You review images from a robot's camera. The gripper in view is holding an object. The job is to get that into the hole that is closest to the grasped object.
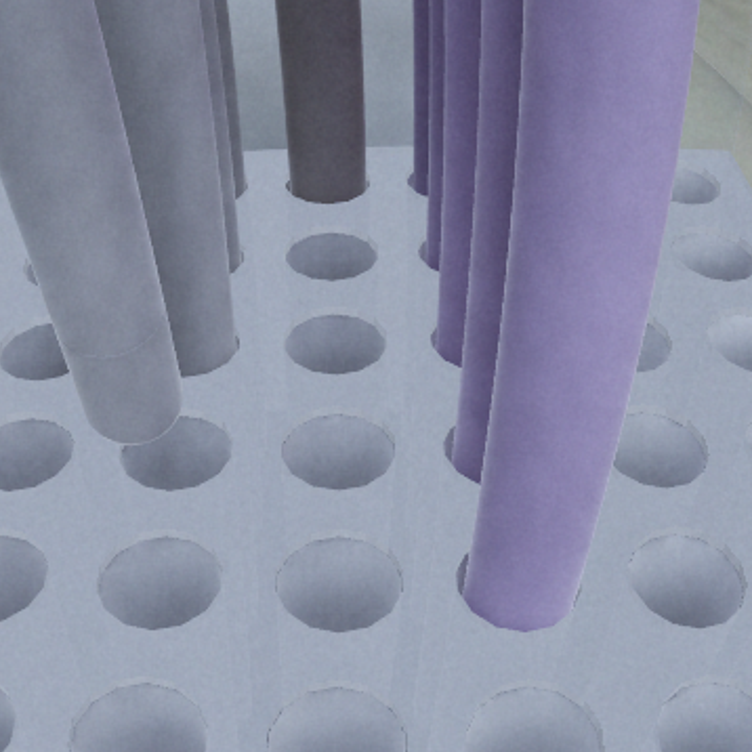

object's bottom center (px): [135, 408]
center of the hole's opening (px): [175, 447]
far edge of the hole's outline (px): [168, 409]
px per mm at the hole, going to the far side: 8.4
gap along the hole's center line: 2 mm
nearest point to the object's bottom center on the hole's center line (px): [173, 431]
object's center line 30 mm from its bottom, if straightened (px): [75, 93]
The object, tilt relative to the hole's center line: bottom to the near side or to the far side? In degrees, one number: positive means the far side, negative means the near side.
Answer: 12
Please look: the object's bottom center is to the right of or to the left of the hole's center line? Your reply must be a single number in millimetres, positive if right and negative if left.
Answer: -3
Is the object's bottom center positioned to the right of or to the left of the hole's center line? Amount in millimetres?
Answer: left, 3 mm
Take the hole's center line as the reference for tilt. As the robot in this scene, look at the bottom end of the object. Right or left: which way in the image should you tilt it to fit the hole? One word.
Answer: left
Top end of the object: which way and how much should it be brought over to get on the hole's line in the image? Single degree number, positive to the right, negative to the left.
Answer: 3°
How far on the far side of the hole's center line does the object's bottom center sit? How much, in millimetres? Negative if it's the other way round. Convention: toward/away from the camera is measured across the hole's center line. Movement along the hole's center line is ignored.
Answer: 3
